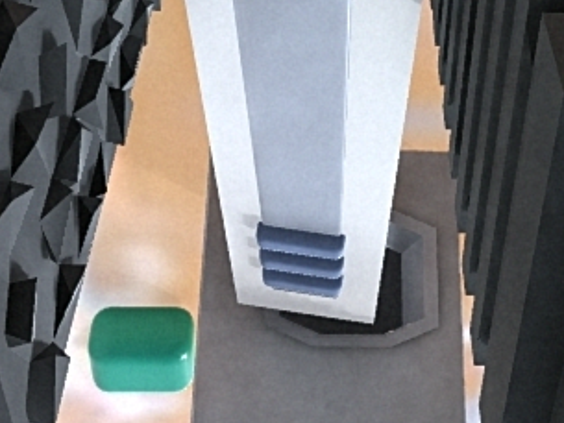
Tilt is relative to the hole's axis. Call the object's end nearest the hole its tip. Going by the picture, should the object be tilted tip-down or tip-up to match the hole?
tip-up
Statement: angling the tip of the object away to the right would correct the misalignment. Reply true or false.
false
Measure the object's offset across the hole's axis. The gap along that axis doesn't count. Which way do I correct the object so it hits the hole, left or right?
right
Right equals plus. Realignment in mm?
6 mm
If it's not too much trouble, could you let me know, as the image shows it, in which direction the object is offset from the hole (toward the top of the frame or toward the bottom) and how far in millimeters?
Toward the bottom of the frame, 1 mm
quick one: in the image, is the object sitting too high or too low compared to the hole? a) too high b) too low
b
